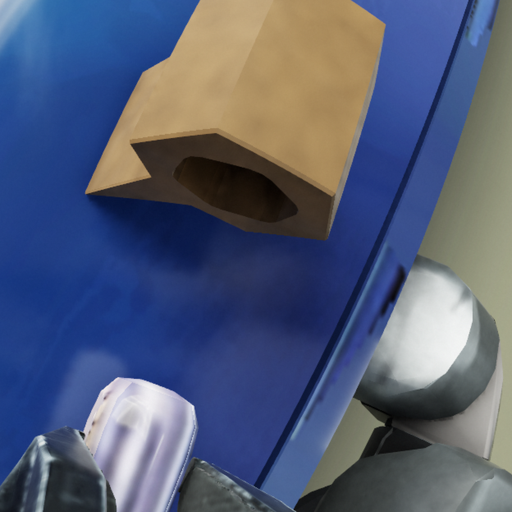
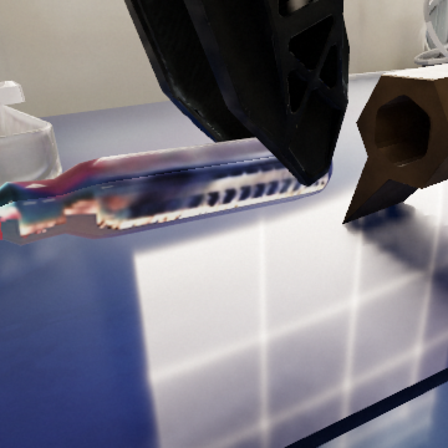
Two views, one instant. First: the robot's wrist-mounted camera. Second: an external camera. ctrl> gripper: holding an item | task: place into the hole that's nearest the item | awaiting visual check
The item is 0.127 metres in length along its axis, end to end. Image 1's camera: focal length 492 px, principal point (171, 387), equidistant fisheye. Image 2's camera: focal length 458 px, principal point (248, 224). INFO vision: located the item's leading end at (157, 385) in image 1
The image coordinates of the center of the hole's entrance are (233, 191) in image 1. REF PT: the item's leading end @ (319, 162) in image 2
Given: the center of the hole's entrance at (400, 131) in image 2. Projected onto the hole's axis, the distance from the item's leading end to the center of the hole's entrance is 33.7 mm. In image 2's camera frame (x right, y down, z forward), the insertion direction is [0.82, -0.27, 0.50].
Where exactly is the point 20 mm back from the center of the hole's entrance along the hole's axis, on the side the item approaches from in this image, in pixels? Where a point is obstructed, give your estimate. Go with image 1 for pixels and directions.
(190, 304)
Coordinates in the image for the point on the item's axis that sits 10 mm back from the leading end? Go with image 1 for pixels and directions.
(136, 444)
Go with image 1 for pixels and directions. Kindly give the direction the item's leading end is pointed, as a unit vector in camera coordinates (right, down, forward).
[0.35, -0.94, 0.03]
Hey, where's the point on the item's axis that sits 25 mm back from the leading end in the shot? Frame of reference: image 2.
(241, 176)
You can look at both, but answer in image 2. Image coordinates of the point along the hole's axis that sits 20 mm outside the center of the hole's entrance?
(354, 143)
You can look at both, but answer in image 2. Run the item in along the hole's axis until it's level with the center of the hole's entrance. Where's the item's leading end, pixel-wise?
(401, 140)
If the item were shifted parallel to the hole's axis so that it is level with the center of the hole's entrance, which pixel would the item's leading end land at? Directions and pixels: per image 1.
(231, 196)
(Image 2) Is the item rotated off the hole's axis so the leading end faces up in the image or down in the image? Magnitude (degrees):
4° down
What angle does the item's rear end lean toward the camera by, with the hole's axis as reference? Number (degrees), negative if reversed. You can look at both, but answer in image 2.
1
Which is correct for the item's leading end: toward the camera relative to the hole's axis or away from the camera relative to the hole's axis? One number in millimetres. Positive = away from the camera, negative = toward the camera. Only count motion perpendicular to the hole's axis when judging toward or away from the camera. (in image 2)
0
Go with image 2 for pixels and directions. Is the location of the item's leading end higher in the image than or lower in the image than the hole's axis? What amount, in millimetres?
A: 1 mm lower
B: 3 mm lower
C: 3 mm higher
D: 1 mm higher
B
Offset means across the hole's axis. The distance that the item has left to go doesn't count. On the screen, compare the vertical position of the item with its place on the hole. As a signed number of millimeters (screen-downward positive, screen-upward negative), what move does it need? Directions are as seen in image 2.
-3 mm
